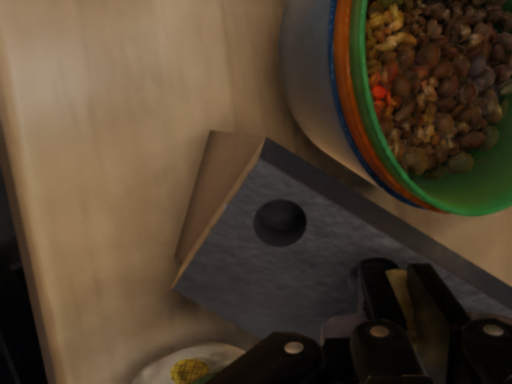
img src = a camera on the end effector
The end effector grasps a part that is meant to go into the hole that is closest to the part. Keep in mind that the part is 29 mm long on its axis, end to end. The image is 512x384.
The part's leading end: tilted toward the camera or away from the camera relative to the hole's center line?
toward
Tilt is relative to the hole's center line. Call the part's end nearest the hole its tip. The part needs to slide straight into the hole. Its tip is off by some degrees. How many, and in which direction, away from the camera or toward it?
9 degrees, toward the camera.
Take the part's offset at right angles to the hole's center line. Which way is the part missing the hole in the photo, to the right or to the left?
It's missing it to the right.
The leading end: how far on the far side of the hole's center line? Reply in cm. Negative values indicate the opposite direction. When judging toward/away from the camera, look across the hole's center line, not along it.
-0.03
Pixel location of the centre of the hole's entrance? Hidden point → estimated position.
(374, 280)
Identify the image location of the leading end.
(393, 282)
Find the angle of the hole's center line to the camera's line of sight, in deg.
36°
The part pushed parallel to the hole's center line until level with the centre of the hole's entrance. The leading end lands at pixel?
(392, 278)
